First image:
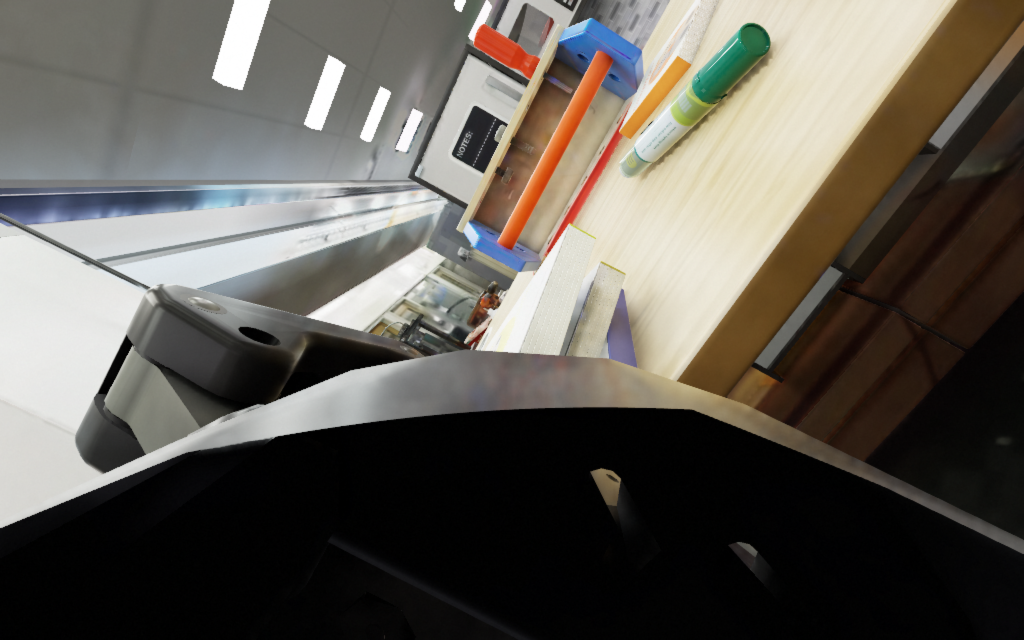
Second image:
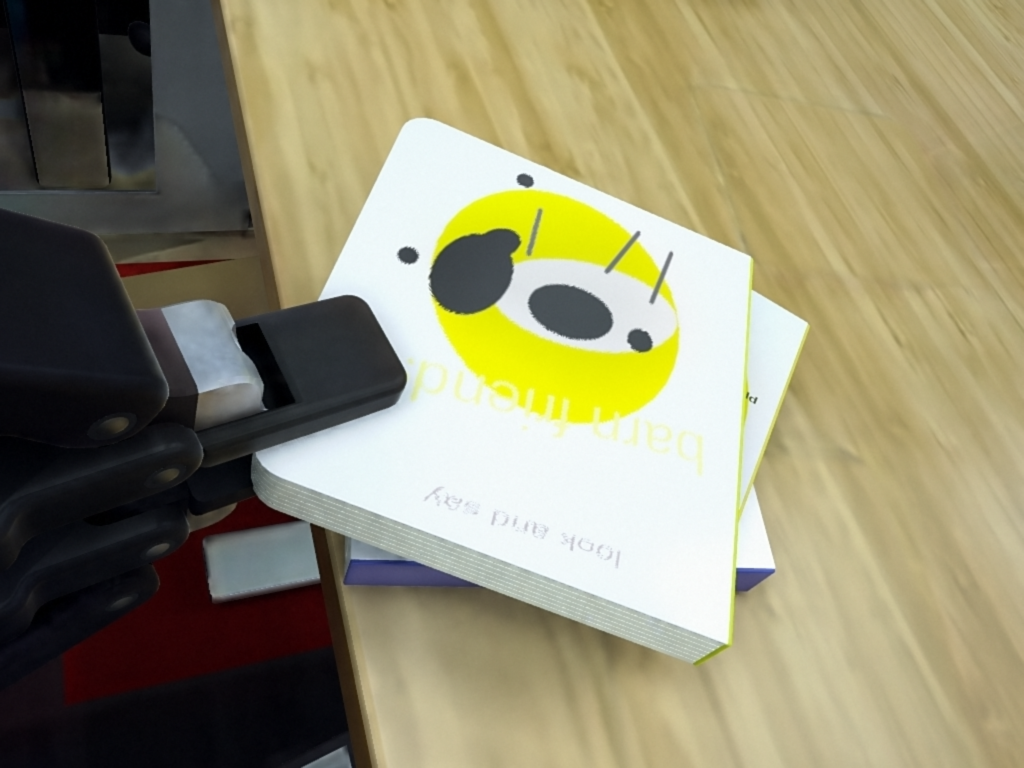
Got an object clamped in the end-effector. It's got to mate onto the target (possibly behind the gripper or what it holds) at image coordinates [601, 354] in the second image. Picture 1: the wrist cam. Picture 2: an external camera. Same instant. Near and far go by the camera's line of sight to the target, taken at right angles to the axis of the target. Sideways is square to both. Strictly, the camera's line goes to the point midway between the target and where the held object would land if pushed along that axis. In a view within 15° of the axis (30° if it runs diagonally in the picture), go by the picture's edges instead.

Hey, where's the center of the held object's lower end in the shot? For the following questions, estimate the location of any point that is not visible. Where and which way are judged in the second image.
(527, 378)
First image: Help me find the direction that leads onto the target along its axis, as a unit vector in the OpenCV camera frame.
[0.88, 0.46, 0.12]
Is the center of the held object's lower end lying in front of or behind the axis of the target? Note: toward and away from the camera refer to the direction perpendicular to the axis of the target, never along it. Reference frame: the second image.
In front
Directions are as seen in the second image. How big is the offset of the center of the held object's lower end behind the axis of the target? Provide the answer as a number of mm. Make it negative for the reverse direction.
-24
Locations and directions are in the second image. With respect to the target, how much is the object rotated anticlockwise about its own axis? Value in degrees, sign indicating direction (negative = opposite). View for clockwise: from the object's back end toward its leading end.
14.6
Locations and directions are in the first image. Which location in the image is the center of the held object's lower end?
(521, 375)
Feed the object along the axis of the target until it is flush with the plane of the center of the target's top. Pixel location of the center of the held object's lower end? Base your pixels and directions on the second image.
(516, 398)
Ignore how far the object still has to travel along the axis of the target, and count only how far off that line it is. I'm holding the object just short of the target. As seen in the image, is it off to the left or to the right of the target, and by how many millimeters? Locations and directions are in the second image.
To the left, 12 mm
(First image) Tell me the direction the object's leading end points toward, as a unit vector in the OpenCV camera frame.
[0.87, 0.48, 0.10]
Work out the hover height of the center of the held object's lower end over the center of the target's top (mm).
8
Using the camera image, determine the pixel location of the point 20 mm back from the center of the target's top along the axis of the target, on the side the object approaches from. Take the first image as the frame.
(492, 357)
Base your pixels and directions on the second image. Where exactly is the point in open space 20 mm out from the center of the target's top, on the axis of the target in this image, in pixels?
(635, 303)
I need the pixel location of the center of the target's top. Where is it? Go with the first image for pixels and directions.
(527, 376)
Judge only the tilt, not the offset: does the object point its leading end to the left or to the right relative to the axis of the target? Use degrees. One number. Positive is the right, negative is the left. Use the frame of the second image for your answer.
-1.2
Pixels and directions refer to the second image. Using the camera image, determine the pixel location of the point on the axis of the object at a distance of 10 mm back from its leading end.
(543, 352)
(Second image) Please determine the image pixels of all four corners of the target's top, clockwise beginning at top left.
(529, 153), (813, 323), (701, 632), (321, 395)
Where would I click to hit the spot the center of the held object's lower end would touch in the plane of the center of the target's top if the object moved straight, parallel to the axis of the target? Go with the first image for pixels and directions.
(538, 384)
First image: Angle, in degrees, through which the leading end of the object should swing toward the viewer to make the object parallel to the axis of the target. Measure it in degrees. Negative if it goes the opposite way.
-1.0
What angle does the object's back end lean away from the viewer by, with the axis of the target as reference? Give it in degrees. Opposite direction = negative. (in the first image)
1.0
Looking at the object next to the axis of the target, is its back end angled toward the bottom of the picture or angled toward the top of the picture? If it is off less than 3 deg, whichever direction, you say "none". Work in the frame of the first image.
none
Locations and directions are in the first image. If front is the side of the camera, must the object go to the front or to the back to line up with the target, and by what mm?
To the back, 27 mm.
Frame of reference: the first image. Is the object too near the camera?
Yes
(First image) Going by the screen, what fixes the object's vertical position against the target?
Bring it higher
